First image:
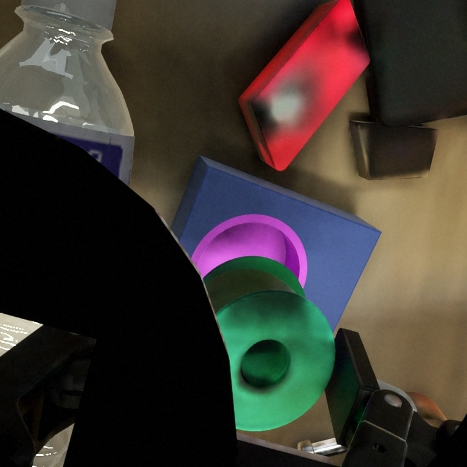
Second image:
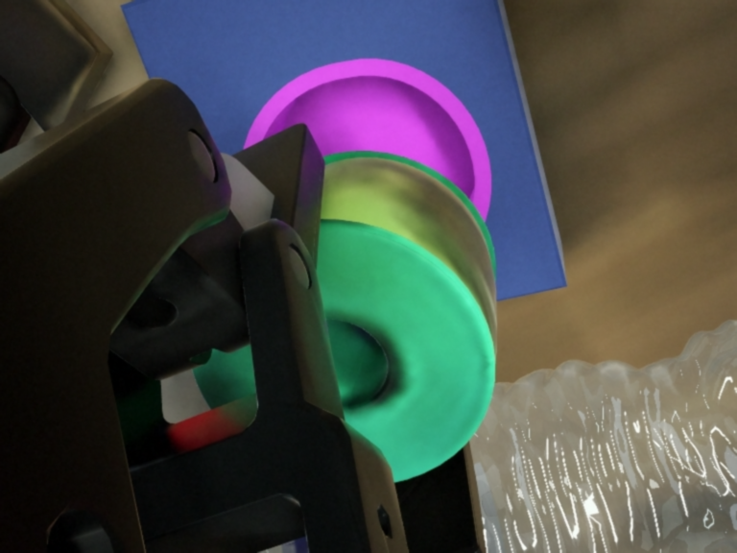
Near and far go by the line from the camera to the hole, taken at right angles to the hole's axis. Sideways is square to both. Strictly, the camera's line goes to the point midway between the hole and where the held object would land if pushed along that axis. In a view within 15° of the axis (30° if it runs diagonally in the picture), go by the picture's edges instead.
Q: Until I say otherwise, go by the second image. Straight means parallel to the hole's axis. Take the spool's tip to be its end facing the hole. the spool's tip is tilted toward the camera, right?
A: yes
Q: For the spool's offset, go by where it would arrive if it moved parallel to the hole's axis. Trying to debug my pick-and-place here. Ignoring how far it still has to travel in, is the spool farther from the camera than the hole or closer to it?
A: Farther
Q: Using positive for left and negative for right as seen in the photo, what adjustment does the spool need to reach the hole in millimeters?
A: +9 mm
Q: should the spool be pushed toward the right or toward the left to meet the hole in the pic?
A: toward the left
